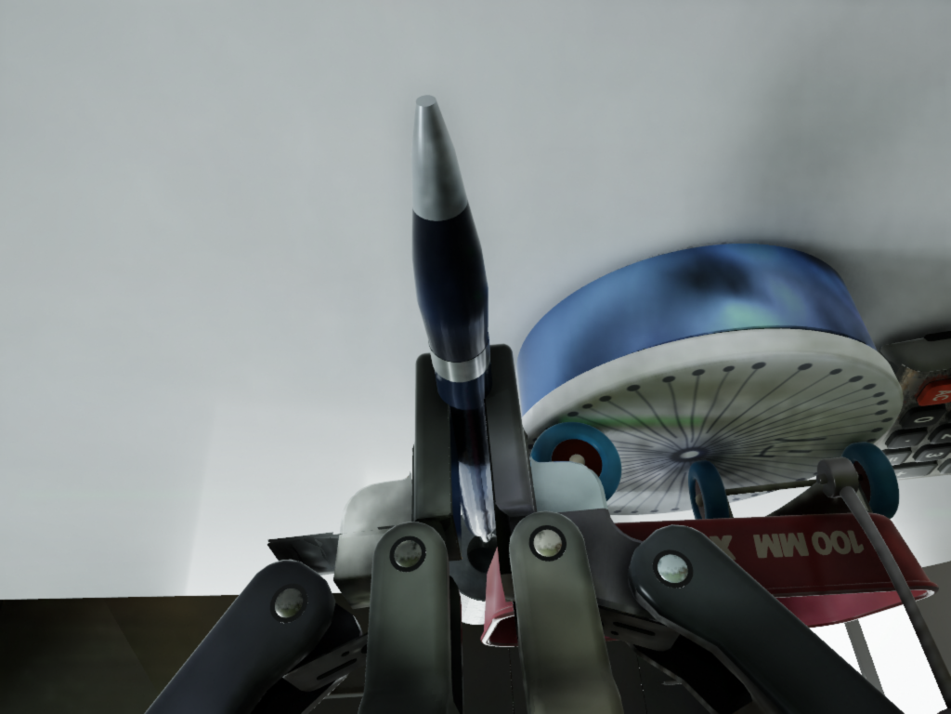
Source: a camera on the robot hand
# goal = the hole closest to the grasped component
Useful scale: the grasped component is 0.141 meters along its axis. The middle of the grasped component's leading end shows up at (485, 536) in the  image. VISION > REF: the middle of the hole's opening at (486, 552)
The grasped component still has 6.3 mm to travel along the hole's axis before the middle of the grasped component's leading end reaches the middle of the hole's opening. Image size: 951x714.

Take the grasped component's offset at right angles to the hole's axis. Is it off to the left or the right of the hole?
left
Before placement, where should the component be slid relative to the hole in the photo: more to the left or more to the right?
It should be slid more to the right.
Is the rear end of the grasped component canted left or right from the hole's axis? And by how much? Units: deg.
Left, 9°
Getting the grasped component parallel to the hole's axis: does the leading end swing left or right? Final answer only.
Left
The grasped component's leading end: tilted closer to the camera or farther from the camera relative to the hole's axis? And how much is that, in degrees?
Closer, 1°
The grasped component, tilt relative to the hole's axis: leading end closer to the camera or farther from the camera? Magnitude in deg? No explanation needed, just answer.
Closer, 1°
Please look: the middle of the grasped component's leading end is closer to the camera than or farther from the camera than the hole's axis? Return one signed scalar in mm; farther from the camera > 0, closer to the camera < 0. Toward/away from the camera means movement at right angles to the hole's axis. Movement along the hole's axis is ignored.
2.6
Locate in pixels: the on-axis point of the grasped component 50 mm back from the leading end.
(475, 458)
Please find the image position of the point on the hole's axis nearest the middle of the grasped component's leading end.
(488, 546)
